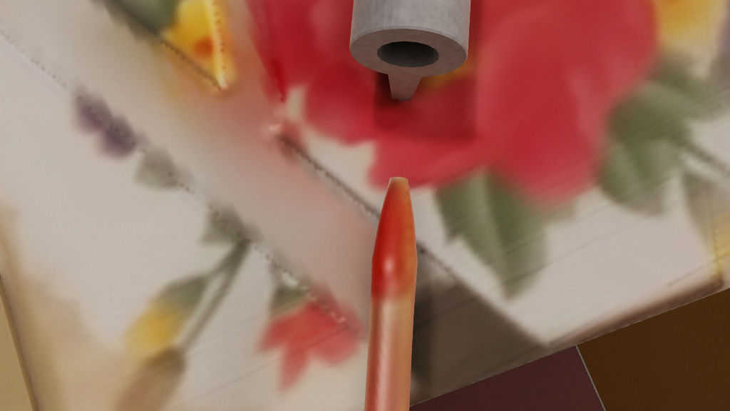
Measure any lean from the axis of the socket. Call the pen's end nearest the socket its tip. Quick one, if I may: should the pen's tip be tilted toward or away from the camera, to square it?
Toward

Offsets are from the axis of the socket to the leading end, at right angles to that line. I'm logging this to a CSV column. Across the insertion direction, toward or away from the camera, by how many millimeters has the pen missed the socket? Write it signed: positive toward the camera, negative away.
2.7

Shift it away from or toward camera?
Away
